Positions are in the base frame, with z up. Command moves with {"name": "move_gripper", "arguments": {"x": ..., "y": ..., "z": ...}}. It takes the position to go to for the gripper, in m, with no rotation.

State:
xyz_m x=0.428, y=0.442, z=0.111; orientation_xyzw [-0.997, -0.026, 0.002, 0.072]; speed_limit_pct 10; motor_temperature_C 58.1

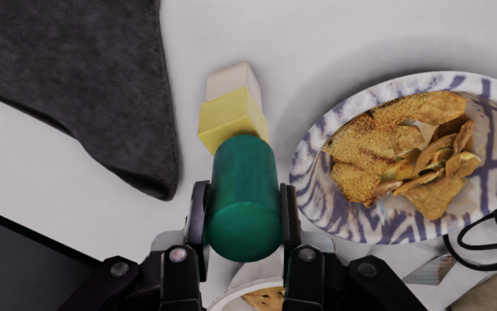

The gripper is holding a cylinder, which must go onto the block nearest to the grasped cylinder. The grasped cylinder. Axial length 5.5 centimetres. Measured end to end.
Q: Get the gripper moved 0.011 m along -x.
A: {"name": "move_gripper", "arguments": {"x": 0.417, "y": 0.442, "z": 0.111}}
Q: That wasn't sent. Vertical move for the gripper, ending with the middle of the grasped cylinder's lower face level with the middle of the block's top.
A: {"name": "move_gripper", "arguments": {"x": 0.428, "y": 0.442, "z": 0.094}}
